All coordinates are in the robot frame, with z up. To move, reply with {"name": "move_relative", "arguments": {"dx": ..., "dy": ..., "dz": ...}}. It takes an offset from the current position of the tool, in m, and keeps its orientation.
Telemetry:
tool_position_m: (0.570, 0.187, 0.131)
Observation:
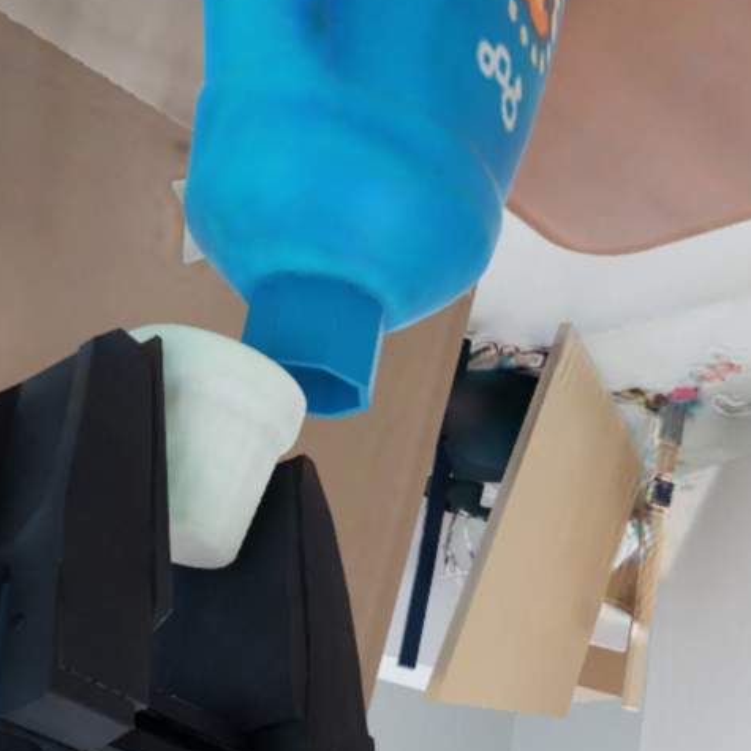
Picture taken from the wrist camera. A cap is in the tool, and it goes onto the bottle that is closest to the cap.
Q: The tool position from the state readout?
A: (0.570, 0.187, 0.131)

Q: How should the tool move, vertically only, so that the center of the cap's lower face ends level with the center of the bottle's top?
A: {"name": "move_relative", "arguments": {"dx": 0.000, "dy": 0.000, "dz": -0.006}}

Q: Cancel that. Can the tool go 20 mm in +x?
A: {"name": "move_relative", "arguments": {"dx": 0.020, "dy": 0.000, "dz": 0.000}}
